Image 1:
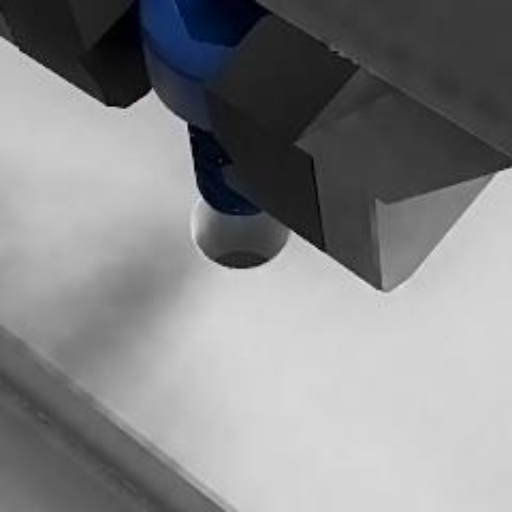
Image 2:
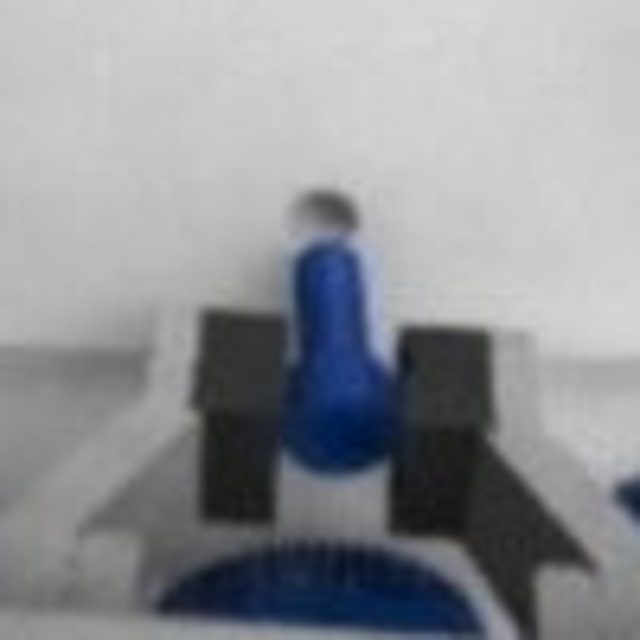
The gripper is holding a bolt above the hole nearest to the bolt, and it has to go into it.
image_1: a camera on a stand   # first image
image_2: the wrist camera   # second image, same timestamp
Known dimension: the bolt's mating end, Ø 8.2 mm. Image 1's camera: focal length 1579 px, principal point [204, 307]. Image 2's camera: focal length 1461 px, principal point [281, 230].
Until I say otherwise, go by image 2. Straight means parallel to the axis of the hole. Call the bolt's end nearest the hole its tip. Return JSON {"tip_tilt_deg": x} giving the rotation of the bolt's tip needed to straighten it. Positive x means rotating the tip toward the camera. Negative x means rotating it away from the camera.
{"tip_tilt_deg": -4}
